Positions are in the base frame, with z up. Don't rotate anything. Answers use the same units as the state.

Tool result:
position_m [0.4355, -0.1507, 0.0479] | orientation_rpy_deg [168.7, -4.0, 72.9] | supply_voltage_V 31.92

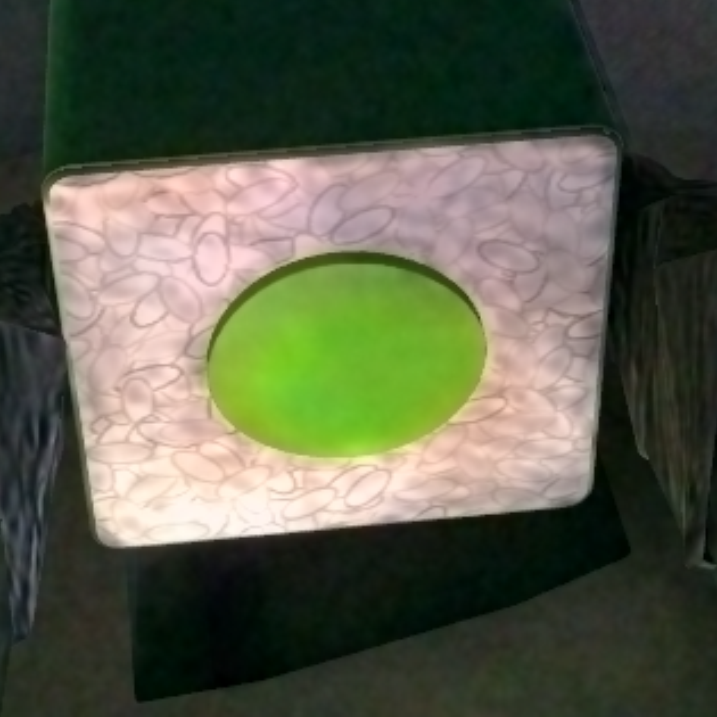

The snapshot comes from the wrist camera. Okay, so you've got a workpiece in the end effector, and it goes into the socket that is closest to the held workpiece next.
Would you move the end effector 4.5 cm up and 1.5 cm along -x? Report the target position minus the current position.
[-0.0150, 0.0000, 0.0450]
